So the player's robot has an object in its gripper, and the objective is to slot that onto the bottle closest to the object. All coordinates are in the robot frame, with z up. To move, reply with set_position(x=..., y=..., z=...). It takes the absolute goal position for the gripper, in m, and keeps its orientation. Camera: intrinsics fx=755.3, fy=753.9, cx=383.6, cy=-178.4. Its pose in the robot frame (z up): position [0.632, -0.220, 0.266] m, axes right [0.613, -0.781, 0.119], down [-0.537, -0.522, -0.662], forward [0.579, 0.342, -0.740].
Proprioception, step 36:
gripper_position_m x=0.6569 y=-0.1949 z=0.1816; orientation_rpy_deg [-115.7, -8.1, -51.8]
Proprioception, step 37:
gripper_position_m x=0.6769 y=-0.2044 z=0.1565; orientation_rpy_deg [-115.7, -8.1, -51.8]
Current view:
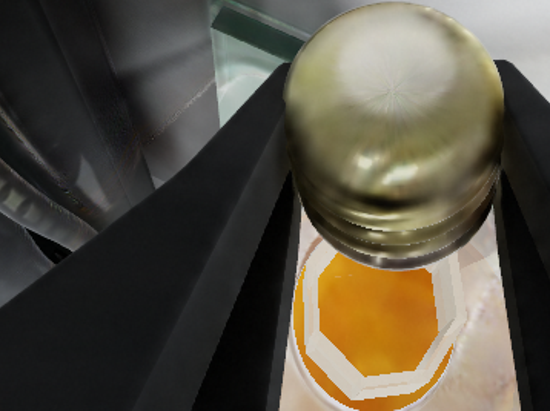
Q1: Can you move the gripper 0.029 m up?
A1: set_position(x=0.6769, y=-0.2044, z=0.1855)
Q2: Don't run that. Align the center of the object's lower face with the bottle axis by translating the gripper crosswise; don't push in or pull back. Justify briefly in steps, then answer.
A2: Now at x=0.6769 y=-0.2044 z=0.1565
Move by x=-0.0108 y=-0.0085 z=0.0000
x: 0.6769 - 0.0108 = 0.6661
y: -0.2044 - 0.0085 = -0.2129
z: 0.1565 + 0.0000 = 0.1565
Answer: set_position(x=0.6661, y=-0.2129, z=0.1565)
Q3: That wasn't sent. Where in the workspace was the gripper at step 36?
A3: x=0.6569 y=-0.1949 z=0.1816
